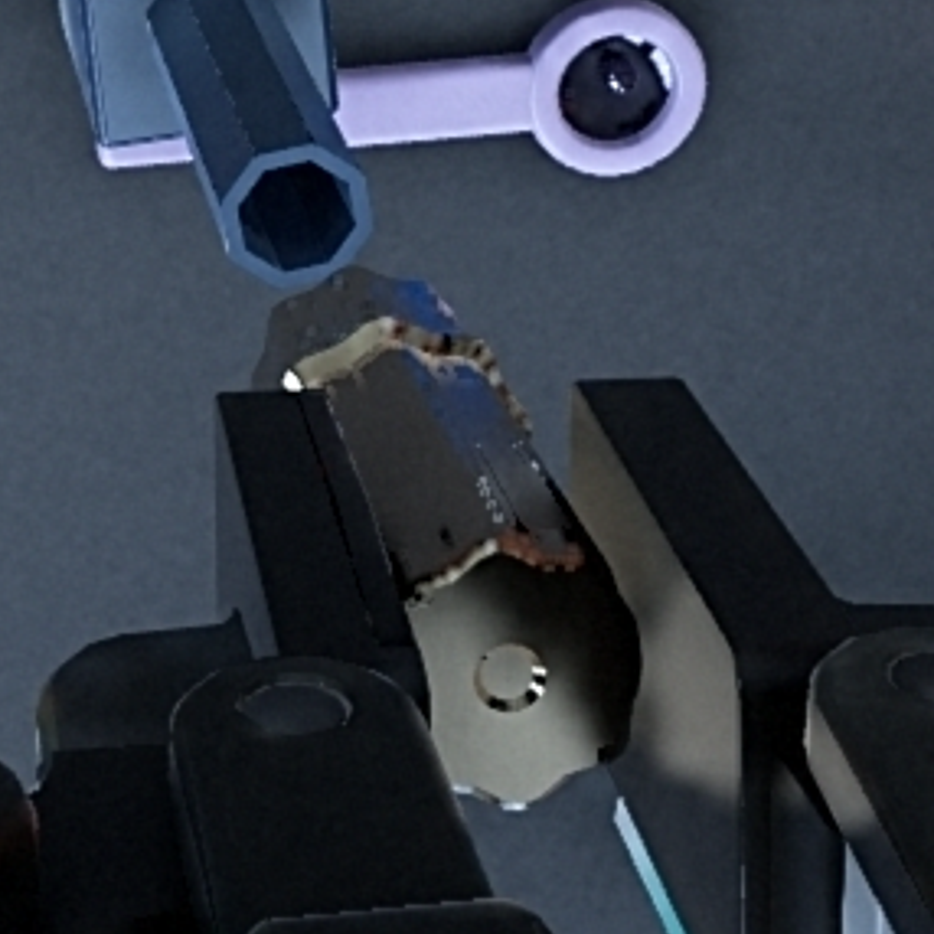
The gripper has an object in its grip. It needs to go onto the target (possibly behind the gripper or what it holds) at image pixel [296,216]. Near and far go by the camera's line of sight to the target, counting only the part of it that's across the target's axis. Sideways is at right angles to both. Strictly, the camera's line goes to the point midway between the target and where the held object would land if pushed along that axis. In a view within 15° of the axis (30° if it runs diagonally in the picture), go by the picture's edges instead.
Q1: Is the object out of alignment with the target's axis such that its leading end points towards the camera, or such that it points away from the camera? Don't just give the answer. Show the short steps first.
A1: If it were straight, the object would be seen about 29° from end-on
It's seen about 20° from end-on
Its tail end leans 29 - 20 = 9° towards the camera, so its leading end points away from the camera
=> away
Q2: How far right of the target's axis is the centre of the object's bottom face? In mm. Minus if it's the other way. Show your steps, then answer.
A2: Leading end at (361, 373), target at (296, 216)
Gap along the axis ≈ 29.2 mm
Pushed straight on, it lands at (292, 216)
Its miss has a component of 4.1 px left
Scale that way ≈ 11.75 px/mm
Offset = 4.1 / 11.75 = 0.3 mm
=> -0.3
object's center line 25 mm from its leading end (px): (420, 494)
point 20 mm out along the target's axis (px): (342, 319)
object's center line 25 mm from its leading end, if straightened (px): (438, 546)
